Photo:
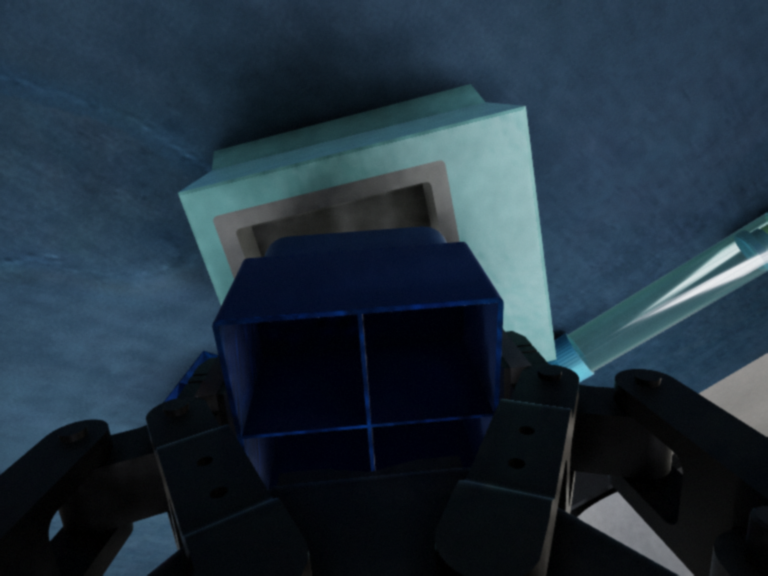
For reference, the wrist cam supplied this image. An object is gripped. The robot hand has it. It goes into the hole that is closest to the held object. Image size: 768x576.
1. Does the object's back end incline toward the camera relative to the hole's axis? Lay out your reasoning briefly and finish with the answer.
Leading end at [361, 313]
50 mm back along its center line: [367, 402]
If it were straight, that would be at [370, 392]
The difference has a component of 9.5 px away from the camera
At about 3.33 px/mm, that's 9.5 / 3.33 = 2.9 mm
Its back end leans asin(2.9 / 50) = 3° that way, so its leading end points toward the camera
So: No

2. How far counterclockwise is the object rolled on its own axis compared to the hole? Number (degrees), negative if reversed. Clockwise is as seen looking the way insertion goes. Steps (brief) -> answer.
Across its leading end, its midline runs from [274, 320] to [447, 306]
Matched to the hole, that would run from [277, 333] to [446, 293]
So it's rolled about 10° clockwise
So: -10

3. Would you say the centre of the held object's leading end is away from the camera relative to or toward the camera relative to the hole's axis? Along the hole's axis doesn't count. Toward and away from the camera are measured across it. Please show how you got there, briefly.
Leading end at [361, 313], hole at [357, 295]
Gap along the axis ≈ 4.3 mm
Pushed straight in, it lands at [361, 308]
Its miss has a component of 13.4 px away from the camera
Scale that way ≈ 2.62 px/mm
Offset = 13.4 / 2.62 = 5.1 mm
So: Away

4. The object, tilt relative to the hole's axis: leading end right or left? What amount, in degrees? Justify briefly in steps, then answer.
Leading end at [361, 313]
50 mm back along its center line: [367, 402]
If it were straight, that would be at [370, 392]
The difference has a component of 3.5 px left
At about 3.89 px/mm, that's 3.5 / 3.89 = 0.9 mm
Its back end leans asin(0.9 / 50) = 1° that way, so its leading end points right
So: 1° right
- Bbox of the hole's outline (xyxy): [234, 181, 464, 395]
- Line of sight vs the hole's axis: 22°
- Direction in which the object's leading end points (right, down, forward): [-0.07, -0.41, 0.91]
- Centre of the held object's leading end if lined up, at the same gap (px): [357, 300]
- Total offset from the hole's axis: 5.2 mm
